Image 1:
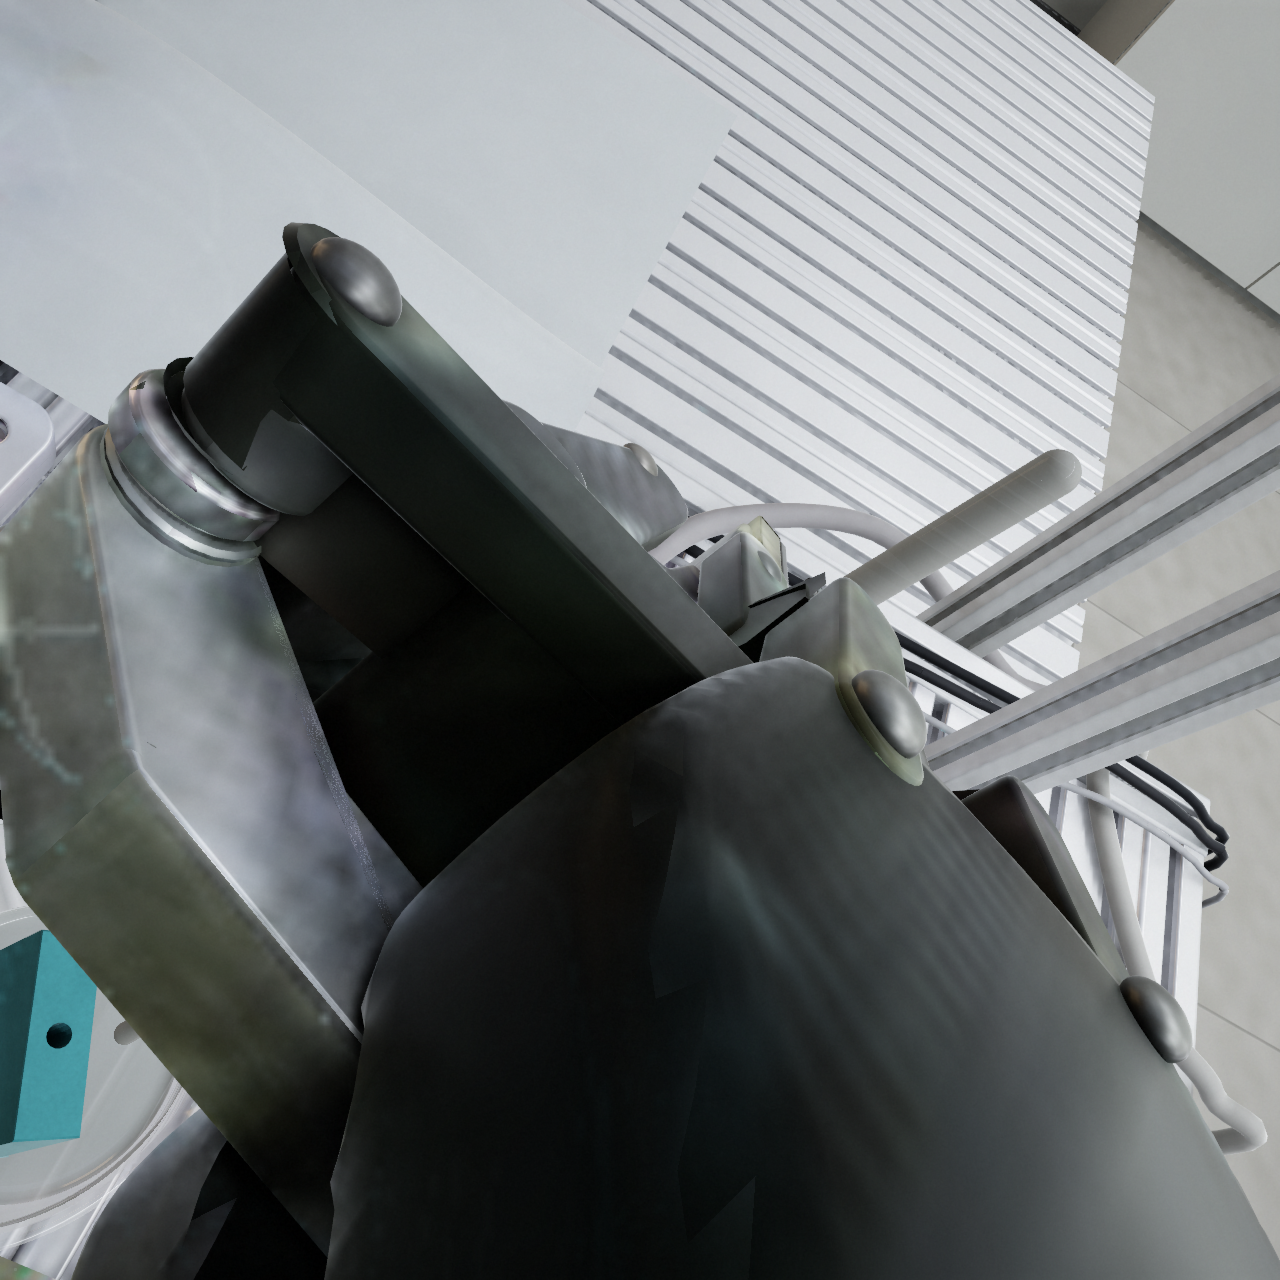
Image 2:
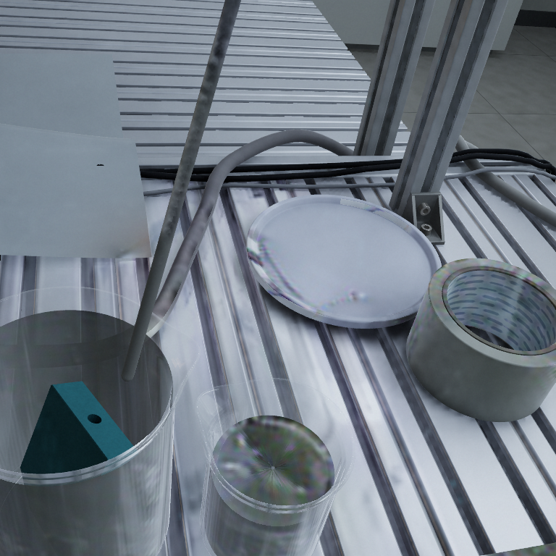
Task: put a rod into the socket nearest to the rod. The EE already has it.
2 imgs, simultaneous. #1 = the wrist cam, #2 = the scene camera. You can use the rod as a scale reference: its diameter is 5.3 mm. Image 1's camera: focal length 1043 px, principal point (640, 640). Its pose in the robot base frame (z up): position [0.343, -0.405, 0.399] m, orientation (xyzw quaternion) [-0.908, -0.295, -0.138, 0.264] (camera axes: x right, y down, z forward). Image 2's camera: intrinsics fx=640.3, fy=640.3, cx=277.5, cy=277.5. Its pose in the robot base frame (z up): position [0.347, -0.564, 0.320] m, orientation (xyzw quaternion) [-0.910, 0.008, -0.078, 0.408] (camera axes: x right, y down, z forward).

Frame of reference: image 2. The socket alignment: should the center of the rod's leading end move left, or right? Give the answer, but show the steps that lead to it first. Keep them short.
Leading end at (126, 380), socket at (94, 418)
Gap along the axis ≈ 22.8 mm
Pushed straight in, it lands at (108, 422)
Its miss has a component of 14.3 px right
Scale that way ≈ 2.34 px/mm
Offset = 14.3 / 2.34 = 6.1 mm
Answer: Left
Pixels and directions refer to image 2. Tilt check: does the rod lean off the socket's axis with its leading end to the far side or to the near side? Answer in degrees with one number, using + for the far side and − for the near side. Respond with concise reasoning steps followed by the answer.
If it were straight, the rod would be seen about 58° from end-on
It's seen about 59° from end-on
Its rear end leans 59 - 58 = 1° to the far side, so its leading end points to the near side
Answer: -1
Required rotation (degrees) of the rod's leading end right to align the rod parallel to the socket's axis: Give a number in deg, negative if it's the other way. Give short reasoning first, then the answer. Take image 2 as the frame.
Leading end at (126, 380)
50 mm back along its center line: (155, 274)
If it were straight, that would be at (168, 280)
The difference has a component of 13.7 px left
At about 2.54 px/mm, that's 13.7 / 2.54 = 5.4 mm
Its rear end leans asin(5.4 / 50) = 6° that way, so its leading end points right
Answer: -6
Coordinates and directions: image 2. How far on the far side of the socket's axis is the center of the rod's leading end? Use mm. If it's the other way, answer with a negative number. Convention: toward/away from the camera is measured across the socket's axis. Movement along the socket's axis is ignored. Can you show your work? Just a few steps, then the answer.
Image 2: leading end at (126, 380), socket at (94, 418)
Image 1: leading end at (121, 1036), socket at (59, 1035)
Let g be the gap along the axis, d the offset away from image 2's camera, and s the offset to the right in image 2
s ≈ 6.1 mm
In image 2 it looks 18.9 mm out along the axis: 0.81 g + 0.59 d - 0.01 s = 18.9
In image 1 it looks 12.3 mm out along the axis: 0.41 g + 0.83 d + 0.38 s = 12.3
Solving: g = 22.9 mm, d = 0.7 mm
Answer: +0.7
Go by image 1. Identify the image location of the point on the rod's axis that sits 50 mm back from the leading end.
(220, 976)
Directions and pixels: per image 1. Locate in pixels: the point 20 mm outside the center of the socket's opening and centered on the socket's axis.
(97, 1021)
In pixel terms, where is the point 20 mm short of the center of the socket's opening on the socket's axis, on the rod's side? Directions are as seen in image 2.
(109, 381)
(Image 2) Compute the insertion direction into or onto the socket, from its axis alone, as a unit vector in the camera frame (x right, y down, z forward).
[-0.41, 0.85, 0.32]
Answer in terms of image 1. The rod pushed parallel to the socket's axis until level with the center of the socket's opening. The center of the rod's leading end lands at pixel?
(77, 1050)
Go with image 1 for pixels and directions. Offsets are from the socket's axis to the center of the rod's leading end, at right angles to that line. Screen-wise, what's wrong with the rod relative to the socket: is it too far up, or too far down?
It's too far down on the screen.
